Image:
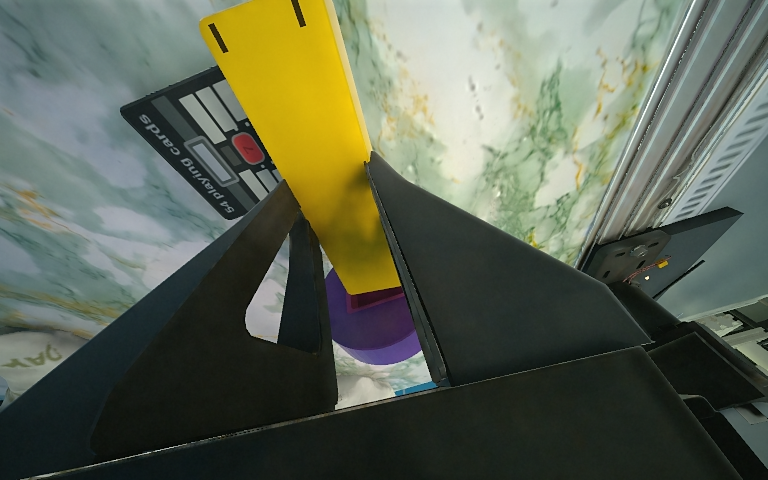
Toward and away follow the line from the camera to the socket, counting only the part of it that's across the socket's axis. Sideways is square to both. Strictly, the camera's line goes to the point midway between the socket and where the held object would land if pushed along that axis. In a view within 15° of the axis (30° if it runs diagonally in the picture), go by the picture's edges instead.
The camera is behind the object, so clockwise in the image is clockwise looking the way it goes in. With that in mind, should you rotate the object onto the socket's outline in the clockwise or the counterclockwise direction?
Rotate it in the counterclockwise direction.
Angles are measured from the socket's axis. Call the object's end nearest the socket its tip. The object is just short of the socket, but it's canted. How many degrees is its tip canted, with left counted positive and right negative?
+4.5°
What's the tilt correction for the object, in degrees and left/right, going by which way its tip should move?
4.5° right
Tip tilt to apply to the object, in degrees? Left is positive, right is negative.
-4.5°
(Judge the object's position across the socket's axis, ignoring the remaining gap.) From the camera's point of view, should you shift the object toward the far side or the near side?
The far side
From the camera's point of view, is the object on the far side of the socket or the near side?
The near side
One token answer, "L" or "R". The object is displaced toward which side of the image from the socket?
R
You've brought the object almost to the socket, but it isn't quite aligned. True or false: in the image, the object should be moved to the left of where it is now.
True
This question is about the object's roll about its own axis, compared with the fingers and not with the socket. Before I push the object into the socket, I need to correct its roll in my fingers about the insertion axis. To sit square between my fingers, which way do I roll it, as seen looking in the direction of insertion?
Counterclockwise
